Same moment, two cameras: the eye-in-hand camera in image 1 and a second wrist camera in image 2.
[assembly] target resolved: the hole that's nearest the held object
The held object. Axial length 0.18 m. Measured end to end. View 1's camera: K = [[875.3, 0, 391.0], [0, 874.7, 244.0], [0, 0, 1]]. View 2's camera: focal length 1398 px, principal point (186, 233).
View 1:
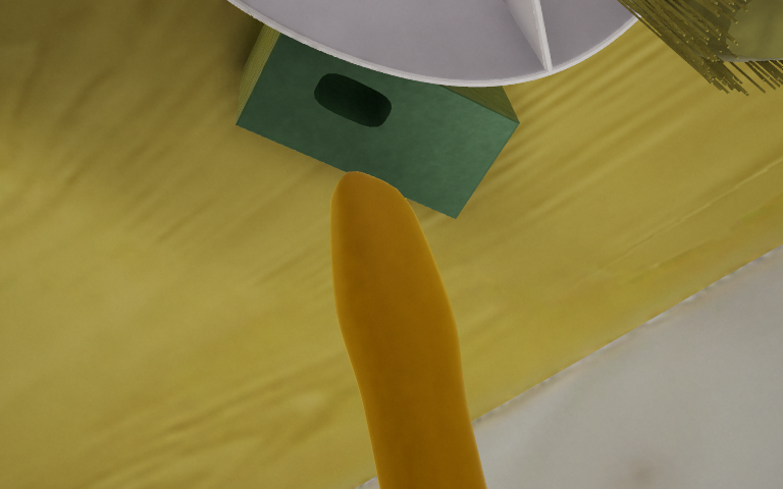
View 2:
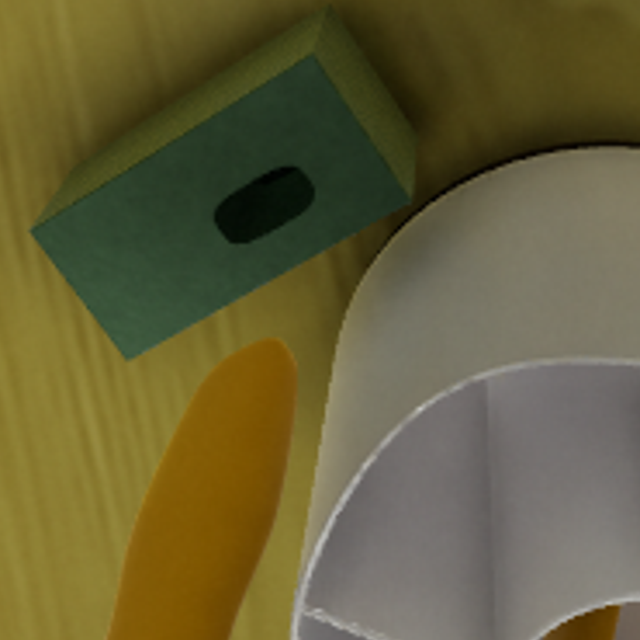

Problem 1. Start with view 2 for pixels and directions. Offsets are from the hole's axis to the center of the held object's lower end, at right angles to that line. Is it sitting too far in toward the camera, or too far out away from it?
Too far out away from it
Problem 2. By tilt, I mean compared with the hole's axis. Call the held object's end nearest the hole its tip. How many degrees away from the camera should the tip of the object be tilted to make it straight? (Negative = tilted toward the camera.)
2°
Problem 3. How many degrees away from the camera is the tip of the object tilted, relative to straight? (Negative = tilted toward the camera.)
-2°
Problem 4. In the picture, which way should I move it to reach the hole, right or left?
left
